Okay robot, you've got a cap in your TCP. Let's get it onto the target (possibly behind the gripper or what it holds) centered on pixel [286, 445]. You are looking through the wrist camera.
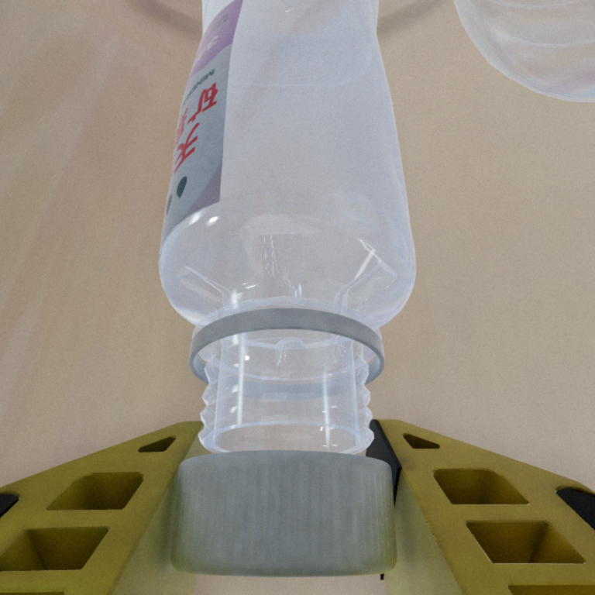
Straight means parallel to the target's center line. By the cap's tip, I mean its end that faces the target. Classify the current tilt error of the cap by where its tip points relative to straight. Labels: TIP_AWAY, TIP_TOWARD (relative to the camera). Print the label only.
TIP_TOWARD
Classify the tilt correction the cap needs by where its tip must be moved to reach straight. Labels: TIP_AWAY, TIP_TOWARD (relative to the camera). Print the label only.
TIP_AWAY
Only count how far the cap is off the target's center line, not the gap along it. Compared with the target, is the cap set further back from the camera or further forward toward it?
Further back
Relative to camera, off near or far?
Far
